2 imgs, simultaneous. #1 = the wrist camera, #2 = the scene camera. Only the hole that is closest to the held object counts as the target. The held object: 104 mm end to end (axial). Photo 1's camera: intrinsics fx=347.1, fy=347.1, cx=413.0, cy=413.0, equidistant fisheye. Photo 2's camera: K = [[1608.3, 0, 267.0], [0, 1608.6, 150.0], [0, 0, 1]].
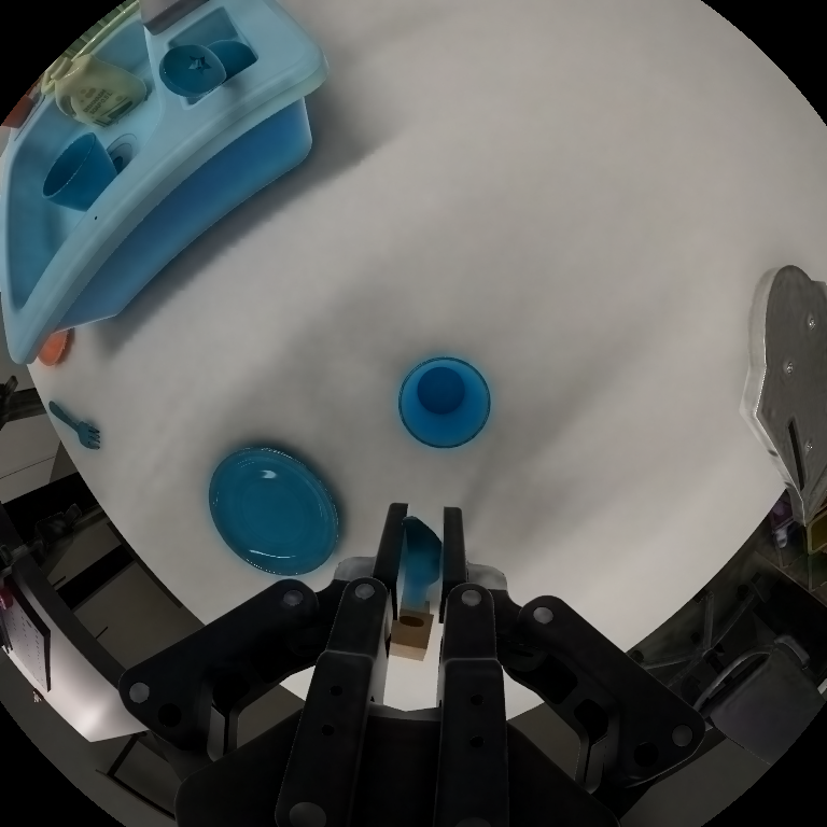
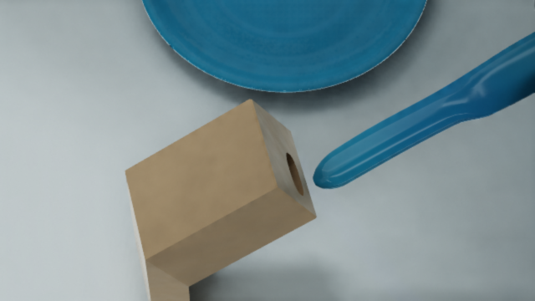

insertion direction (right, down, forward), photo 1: [-0.02, 0.76, 0.65]
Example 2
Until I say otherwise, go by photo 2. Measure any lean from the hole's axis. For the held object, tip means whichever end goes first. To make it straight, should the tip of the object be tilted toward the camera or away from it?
The tip should be tilted 3° toward the camera.
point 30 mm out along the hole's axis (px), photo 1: [412, 605]
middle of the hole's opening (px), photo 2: [294, 174]
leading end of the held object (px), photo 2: [315, 181]
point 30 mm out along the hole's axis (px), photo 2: [387, 123]
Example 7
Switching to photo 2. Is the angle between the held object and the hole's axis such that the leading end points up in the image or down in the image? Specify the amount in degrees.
down, 1°
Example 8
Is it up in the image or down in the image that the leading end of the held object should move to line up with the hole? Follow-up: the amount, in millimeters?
up, 4.5 mm
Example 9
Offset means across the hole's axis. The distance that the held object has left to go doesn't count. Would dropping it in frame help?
No
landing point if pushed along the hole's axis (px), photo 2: [309, 184]
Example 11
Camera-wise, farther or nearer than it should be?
Farther
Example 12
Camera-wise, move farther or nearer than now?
Nearer
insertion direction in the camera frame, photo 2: [-0.83, 0.46, 0.31]
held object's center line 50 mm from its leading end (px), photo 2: [466, 95]
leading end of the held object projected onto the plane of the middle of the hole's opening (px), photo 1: [413, 607]
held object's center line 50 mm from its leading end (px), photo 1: [417, 578]
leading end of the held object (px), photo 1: [413, 606]
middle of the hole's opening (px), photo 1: [411, 621]
